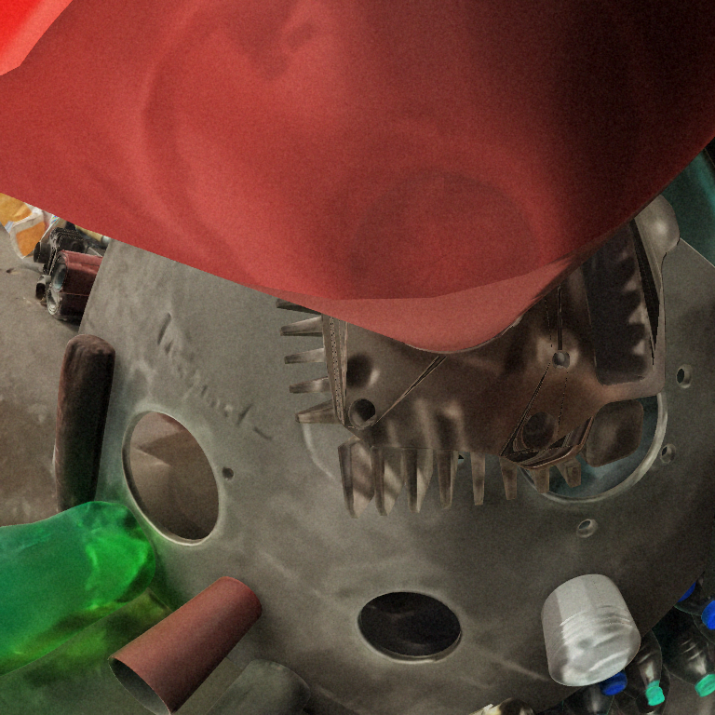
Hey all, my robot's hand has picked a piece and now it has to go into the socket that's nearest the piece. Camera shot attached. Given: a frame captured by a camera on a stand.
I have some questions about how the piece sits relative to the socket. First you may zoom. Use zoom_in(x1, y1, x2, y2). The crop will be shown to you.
zoom_in(300, 40, 710, 450)
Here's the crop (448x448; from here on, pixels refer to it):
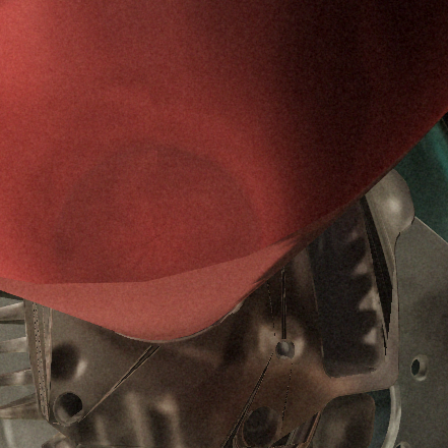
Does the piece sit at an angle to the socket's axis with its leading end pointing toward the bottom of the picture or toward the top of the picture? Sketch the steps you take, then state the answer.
Leading end at (155,237)
50 mm back along its center line: (126,112)
If it were straight, that would be at (115,138)
The difference has a component of 25.4 px toward the top of the picture
At about 7.65 px/mm, that's 25.4 / 7.65 = 3.3 mm
Its top leans asin(3.3 / 50) = 4° that way, so its leading end points toward the bottom of the picture
Answer: Down
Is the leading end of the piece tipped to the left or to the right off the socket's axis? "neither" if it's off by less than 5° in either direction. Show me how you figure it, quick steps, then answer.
Leading end at (155,237)
50 mm back along its center line: (126,112)
If it were straight, that would be at (115,138)
The difference has a component of 11.8 px to the right
At about 9.02 px/mm, that's 11.8 / 9.02 = 1.3 mm
Its top leans asin(1.3 / 50) = 1° that way, so its leading end points to the left
Answer: neither
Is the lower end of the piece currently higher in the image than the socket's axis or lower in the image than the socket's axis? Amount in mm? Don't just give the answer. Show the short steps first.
Leading end at (155,237), socket at (157,239)
Gap along the axis ≈ 2.5 mm
Pushed straight in, it lands at (156,240)
Its miss has a component of 0.6 px toward the bottom of the picture
Scale that way ≈ 4.19 px/mm
Offset = 0.6 / 4.19 = 0.1 mm
Answer: Lower, 0.1 mm
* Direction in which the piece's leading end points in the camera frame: [0.28, 0.03, 0.96]
